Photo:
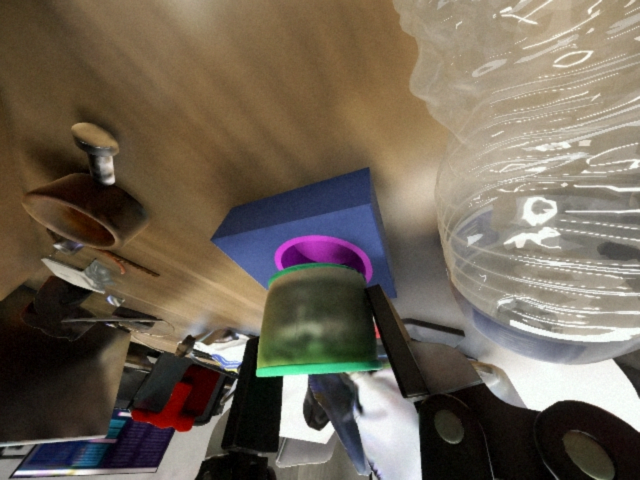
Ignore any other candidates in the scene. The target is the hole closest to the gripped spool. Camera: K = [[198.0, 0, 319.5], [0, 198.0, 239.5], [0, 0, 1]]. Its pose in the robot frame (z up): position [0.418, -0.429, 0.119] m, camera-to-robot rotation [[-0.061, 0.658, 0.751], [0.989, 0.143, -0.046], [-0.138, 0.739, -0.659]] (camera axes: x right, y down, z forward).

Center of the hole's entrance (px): [323, 270]
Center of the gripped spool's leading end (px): [318, 286]
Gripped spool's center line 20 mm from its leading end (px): [319, 329]
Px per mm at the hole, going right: 1.7
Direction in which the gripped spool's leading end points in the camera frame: [-0.04, -0.81, 0.59]
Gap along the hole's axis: 0.0160 m
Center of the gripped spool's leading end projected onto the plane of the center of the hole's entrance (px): [322, 260]
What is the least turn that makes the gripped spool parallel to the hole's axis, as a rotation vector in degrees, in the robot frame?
[10, -5, 0]
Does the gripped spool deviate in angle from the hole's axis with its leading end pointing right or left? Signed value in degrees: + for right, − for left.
-10
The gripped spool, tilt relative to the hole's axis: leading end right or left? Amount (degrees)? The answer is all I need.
Left, 10°
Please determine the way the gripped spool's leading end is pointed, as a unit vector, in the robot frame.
[-0.08, -0.18, -0.98]
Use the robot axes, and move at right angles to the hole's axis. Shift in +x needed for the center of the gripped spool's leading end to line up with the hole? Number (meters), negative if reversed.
0.0091
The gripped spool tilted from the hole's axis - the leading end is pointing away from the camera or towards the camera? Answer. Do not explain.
Towards
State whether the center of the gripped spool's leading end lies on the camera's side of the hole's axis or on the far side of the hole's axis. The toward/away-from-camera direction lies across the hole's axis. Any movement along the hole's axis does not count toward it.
Camera's side
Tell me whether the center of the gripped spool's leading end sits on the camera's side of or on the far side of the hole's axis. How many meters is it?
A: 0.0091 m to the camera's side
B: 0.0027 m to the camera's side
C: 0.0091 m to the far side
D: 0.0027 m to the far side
A
